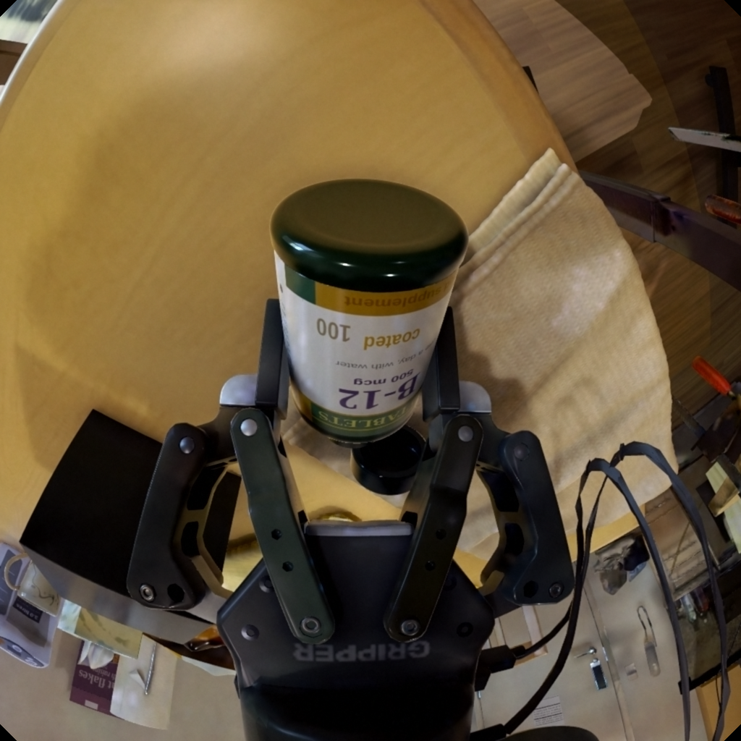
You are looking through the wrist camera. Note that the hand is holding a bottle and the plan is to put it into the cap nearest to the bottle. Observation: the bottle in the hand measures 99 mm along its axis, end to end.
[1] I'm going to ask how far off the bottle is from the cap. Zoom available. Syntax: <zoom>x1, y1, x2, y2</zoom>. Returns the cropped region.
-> <zoom>170, 160, 590, 580</zoom>
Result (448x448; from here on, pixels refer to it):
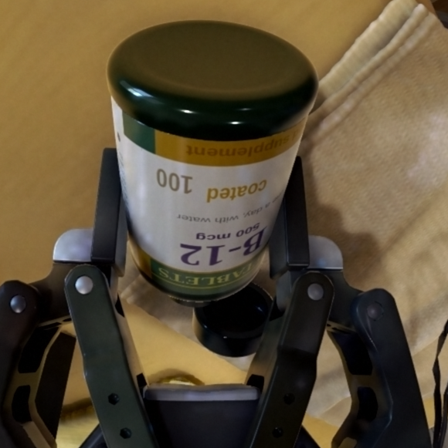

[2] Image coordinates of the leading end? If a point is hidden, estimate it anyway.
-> (194, 275)

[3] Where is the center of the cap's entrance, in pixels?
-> (235, 306)

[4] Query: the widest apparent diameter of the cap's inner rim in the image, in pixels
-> 66

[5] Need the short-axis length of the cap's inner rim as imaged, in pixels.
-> 48

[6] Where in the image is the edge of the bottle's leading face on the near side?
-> (189, 306)

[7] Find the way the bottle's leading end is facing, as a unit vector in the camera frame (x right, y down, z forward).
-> [-0.08, 0.63, 0.77]

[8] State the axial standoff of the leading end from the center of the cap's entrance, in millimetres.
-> 21.0

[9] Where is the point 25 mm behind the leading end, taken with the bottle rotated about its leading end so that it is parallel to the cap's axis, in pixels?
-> (197, 228)

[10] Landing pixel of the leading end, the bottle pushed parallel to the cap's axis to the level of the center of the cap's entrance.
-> (193, 307)

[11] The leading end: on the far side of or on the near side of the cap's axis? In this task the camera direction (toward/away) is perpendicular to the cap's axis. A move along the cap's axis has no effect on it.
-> Near side

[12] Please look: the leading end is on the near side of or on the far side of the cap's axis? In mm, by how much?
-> 3.7 mm to the near side

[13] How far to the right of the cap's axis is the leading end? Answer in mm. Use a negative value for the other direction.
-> -19.7

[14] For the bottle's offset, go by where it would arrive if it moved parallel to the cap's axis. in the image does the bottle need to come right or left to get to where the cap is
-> right

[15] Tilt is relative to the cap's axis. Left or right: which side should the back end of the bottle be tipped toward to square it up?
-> Left

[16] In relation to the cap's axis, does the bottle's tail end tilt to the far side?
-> No

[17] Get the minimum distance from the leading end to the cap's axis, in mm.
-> 20.0
